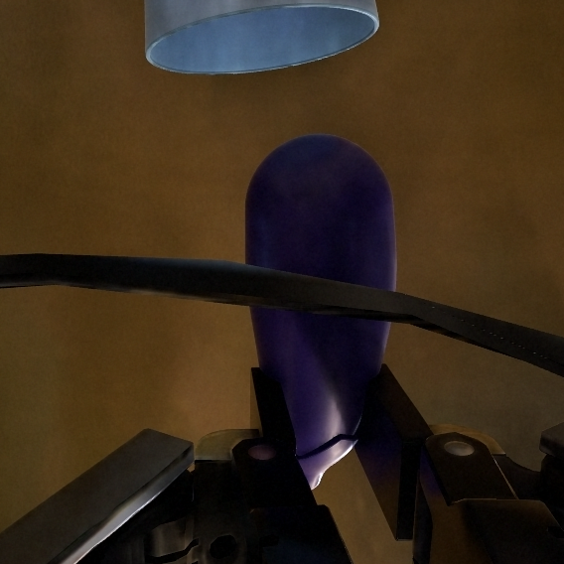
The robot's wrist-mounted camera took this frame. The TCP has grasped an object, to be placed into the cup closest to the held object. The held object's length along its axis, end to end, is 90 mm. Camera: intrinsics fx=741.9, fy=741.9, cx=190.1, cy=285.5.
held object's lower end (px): [314, 135]
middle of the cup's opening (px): [260, 44]
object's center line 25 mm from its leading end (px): [317, 253]
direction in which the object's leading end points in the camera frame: [-0.08, -0.92, -0.37]
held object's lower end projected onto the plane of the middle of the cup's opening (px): [304, 28]
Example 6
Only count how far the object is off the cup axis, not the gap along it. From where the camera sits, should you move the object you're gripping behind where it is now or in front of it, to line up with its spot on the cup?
Behind
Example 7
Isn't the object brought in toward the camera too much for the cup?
Yes
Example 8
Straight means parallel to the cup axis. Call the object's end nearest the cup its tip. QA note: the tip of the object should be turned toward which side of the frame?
Left
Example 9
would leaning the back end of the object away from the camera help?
no
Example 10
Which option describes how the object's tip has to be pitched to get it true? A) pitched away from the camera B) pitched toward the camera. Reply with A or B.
A
